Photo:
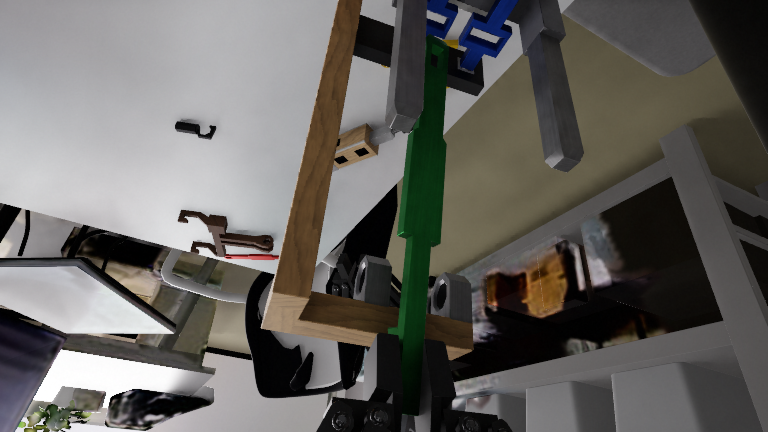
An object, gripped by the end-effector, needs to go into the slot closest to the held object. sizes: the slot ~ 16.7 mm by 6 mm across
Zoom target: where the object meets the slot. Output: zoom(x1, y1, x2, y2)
zoom(360, 0, 500, 140)
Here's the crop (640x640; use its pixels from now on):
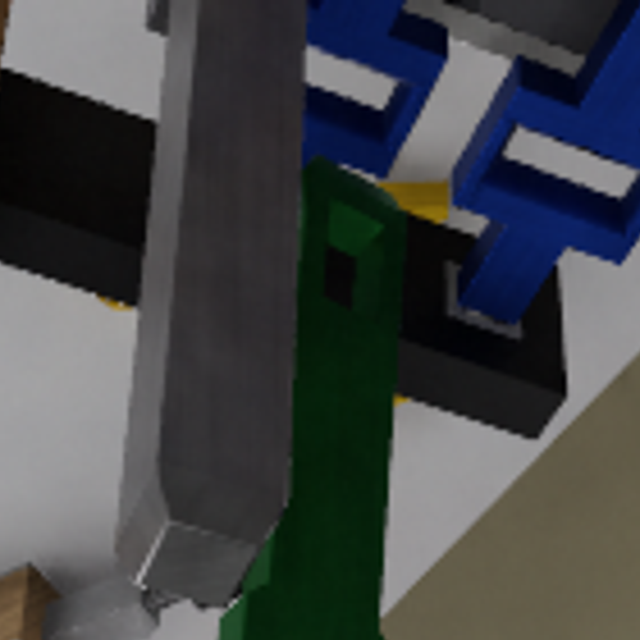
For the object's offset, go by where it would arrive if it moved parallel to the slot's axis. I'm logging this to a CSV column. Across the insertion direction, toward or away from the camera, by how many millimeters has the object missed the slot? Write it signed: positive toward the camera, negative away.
1.9
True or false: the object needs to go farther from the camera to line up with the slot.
True
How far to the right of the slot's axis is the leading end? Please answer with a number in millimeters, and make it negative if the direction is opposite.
2.8
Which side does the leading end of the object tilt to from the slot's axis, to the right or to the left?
right
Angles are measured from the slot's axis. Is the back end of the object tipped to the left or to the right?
left
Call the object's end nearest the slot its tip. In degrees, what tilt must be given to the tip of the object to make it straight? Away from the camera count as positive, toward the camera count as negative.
+6°
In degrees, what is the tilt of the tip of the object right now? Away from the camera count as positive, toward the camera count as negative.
-6°
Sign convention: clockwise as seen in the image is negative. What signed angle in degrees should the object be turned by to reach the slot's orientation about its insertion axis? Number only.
10
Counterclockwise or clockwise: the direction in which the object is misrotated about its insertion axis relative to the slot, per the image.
clockwise
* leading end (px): [348, 178]
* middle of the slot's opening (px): [323, 88]
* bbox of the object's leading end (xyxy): [298, 145, 398, 210]
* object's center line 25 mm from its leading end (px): [332, 364]
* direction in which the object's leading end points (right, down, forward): [0.11, -0.90, 0.43]
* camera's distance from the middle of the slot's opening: 23.3 cm
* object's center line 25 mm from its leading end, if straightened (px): [345, 342]
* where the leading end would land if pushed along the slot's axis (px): [350, 71]
